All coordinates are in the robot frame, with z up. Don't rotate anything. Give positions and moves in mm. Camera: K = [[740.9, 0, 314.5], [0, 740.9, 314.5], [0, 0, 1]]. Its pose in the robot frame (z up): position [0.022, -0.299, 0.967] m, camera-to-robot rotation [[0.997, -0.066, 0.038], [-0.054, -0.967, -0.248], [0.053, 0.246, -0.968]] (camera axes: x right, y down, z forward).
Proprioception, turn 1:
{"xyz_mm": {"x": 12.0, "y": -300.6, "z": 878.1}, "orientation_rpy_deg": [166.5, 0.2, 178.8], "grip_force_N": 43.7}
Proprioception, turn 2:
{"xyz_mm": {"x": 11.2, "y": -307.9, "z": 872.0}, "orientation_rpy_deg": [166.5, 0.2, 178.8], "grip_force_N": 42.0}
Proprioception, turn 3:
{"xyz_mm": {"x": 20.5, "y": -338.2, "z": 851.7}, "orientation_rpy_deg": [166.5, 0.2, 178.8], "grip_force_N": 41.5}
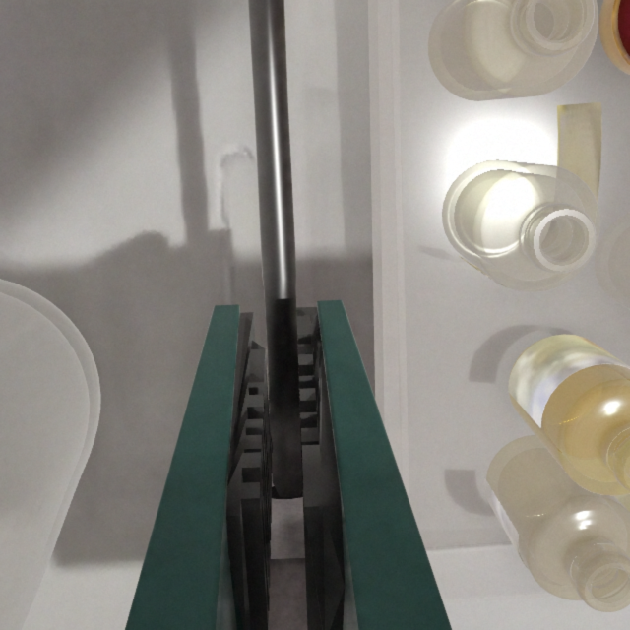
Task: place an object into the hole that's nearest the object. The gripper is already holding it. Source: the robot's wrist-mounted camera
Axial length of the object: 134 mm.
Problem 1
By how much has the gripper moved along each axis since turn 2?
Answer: {"x": 9.3, "y": -30.3, "z": -20.3}
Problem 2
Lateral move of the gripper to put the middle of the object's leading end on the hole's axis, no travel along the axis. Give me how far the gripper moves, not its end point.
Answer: {"x": 0.2, "y": 0.0, "z": -6.3}
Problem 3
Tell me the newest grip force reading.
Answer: 41.5 N
